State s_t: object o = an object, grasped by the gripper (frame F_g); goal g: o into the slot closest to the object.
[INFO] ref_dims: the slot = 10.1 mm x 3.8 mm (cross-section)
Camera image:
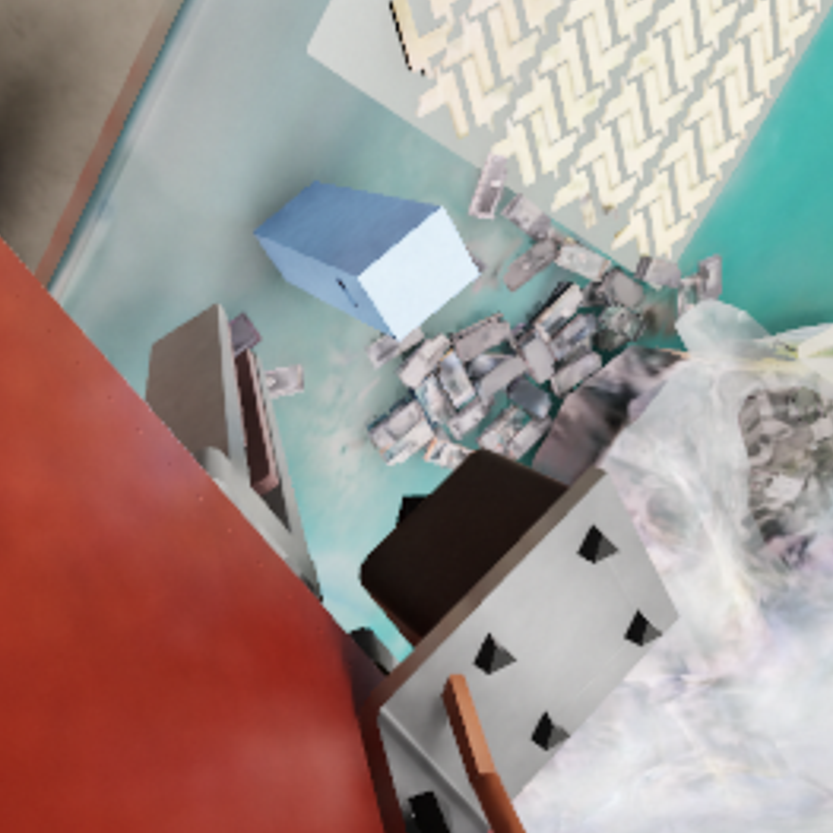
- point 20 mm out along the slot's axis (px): [286, 342]
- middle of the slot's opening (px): [346, 292]
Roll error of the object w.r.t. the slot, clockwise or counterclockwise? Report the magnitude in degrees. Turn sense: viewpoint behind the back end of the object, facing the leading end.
Unclear from this view: somewhere between 30° clockwise and 12° counterclockwise. I'd look again from closer, or from another side.
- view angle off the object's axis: 85°
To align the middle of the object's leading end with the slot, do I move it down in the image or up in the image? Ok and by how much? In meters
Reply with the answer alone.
down, 0.009 m
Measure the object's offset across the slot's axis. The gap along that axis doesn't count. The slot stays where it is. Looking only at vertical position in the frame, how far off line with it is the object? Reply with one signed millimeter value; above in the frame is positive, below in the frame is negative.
+9 mm
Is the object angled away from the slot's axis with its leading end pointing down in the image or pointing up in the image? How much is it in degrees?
down, 1°
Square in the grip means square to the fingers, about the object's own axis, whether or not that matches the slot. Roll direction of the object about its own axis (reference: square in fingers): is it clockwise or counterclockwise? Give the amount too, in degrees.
Can't tell exactly from this view: probably between 33° clockwise and 9° counterclockwise. A closer look or another angle would help.
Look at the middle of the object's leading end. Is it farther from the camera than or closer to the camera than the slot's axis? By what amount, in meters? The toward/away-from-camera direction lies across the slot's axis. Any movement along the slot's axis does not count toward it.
Unclear from this view: probably between 0.010 m closer and 0.005 m farther. A closer look or another angle would help.
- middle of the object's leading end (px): [253, 325]
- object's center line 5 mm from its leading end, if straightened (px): [238, 338]
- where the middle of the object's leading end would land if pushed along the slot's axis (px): [326, 265]
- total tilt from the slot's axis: 2°
